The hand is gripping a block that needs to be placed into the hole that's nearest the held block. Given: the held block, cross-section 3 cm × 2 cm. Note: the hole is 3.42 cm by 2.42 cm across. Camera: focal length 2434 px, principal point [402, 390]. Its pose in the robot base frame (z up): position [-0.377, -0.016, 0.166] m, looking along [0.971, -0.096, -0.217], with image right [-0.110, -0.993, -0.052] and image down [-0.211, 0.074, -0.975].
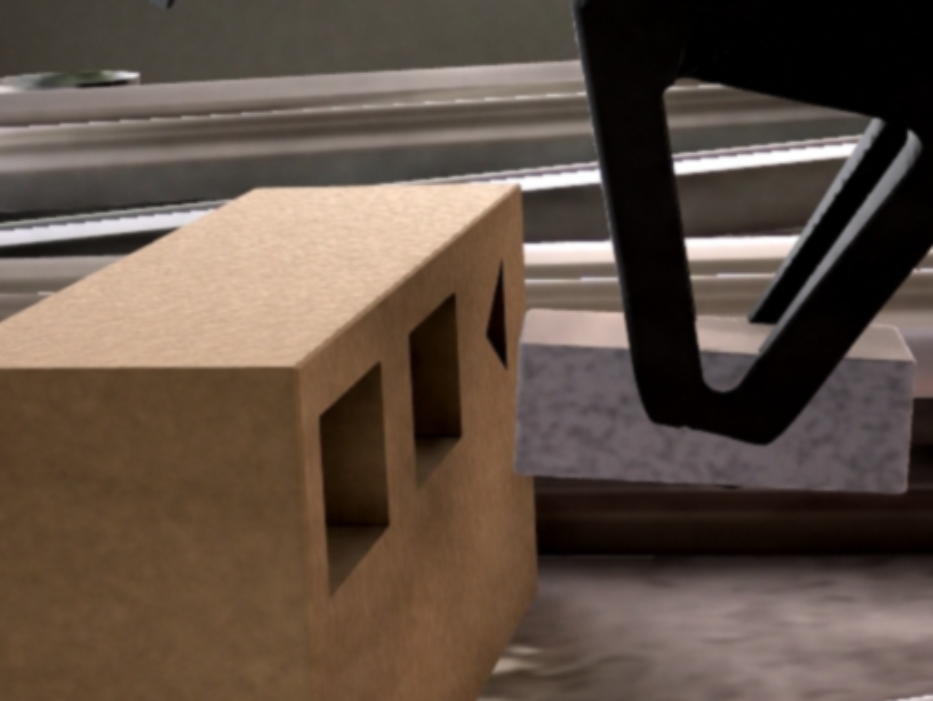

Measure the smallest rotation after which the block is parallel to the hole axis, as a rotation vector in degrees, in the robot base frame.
[-4, 1, -8]
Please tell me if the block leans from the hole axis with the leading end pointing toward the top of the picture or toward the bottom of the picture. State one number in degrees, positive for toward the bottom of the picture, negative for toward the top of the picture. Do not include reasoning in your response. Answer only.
-3
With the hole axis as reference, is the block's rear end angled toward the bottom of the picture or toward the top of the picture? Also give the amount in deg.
3° down
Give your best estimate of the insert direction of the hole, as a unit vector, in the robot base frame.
[0.33, 0.94, 0.00]
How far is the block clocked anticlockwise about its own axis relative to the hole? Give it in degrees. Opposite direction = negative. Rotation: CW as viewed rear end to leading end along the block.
-1
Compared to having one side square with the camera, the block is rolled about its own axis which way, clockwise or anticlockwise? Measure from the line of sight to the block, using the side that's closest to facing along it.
anticlockwise
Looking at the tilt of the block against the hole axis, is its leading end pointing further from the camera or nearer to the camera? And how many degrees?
8° nearer
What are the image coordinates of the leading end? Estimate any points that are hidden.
[520, 388]
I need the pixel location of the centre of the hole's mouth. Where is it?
[436, 387]
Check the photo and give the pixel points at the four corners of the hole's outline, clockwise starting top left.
[408, 333], [455, 290], [462, 436], [416, 492]
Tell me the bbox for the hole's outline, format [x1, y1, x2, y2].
[408, 290, 462, 492]
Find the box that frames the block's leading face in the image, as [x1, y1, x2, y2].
[513, 308, 527, 475]
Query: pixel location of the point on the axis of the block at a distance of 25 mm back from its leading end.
[683, 396]
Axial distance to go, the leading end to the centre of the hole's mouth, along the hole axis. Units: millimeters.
13.2 mm
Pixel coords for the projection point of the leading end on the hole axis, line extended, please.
[520, 387]
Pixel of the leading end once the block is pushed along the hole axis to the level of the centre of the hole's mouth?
[436, 389]
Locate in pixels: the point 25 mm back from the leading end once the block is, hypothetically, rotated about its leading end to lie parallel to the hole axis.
[682, 388]
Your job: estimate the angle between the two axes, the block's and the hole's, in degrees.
9
